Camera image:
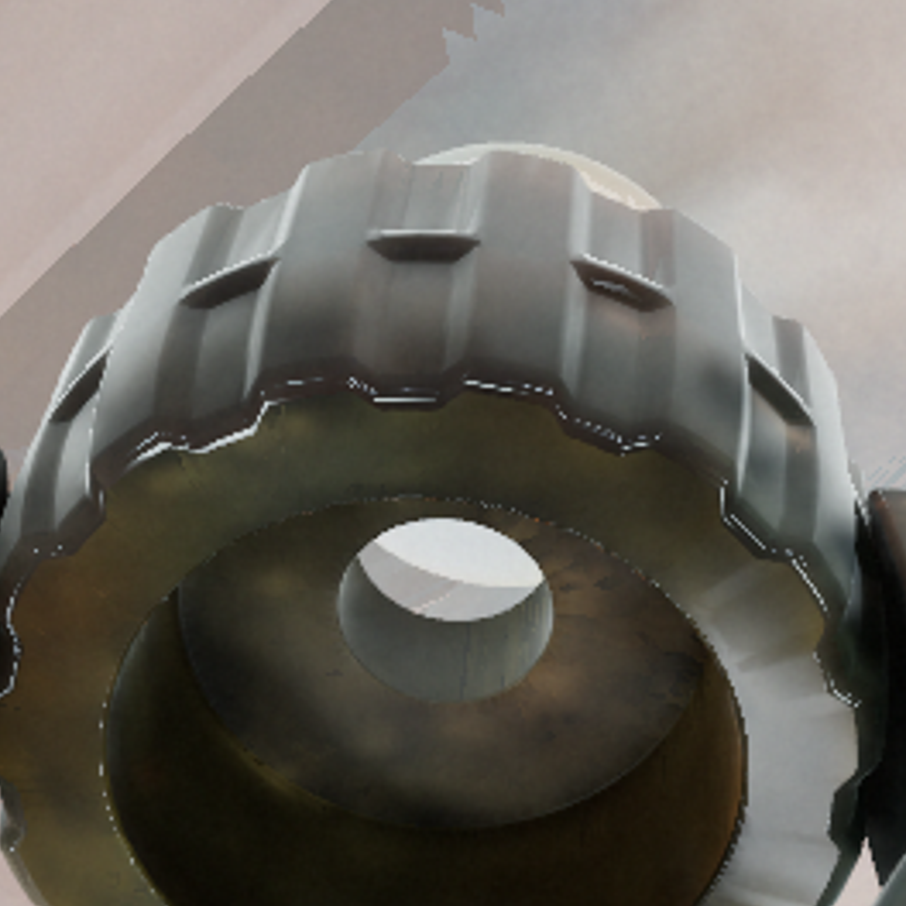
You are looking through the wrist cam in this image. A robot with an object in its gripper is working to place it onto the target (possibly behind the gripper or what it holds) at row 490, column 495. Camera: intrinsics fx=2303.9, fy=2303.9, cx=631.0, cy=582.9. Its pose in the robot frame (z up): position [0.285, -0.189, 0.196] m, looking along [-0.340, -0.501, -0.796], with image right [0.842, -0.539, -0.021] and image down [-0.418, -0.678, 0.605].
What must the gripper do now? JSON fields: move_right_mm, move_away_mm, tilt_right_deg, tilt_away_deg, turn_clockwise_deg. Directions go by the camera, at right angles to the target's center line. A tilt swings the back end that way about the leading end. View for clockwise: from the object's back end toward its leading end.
{"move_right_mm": 2.6, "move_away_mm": 0.1, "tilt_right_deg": -1, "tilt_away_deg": 6, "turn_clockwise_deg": 0}
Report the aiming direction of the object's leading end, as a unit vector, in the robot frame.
[-0.08, -0.07, -0.99]
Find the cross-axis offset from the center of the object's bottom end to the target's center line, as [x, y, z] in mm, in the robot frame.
[1.9, -1.7, 0.0]
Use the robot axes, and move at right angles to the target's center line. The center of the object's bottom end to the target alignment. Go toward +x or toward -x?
+x
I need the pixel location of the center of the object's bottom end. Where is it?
[455, 528]
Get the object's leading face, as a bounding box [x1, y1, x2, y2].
[43, 141, 863, 848]
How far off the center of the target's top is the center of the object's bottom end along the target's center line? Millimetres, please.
6 mm
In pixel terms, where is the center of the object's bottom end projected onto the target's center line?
[489, 533]
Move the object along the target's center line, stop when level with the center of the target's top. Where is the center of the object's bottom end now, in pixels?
[461, 485]
